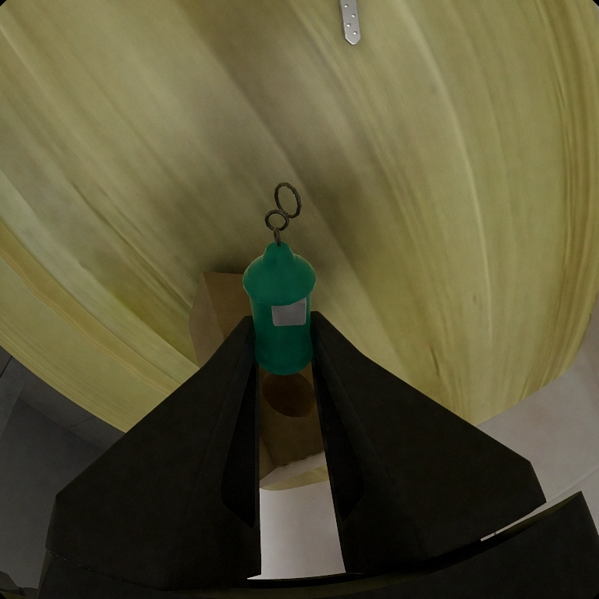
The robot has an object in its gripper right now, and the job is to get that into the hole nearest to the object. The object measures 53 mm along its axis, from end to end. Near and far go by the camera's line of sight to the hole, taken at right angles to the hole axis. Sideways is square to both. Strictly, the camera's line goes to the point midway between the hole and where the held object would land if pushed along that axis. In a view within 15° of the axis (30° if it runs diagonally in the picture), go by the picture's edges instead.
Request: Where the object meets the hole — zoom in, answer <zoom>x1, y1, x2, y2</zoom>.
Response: <zoom>130, 160, 470, 500</zoom>
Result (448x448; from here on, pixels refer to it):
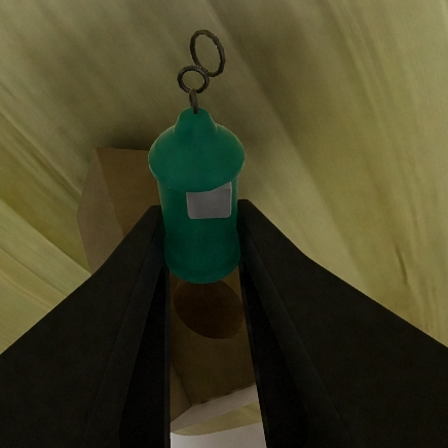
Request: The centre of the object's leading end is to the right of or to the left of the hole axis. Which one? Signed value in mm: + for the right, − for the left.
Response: -10
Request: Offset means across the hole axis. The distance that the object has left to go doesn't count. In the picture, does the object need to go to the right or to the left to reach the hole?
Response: It needs to go to the right.
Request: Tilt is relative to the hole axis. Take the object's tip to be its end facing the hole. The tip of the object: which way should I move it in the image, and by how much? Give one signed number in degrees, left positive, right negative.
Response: 18.7°
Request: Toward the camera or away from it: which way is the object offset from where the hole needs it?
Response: Toward
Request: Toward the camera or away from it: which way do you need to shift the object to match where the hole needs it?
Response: Away
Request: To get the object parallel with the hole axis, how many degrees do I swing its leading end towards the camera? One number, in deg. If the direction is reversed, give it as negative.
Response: 18.1
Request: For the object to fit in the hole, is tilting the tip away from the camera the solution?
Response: No
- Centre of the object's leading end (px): [202, 251]
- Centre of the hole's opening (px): [210, 306]
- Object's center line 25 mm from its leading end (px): [197, 176]
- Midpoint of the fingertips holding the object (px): [200, 221]
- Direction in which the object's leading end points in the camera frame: [0.00, 0.72, 0.70]
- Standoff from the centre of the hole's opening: 22 mm
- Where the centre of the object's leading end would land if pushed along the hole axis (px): [172, 298]
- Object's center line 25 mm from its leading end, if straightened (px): [249, 175]
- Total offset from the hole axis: 12 mm
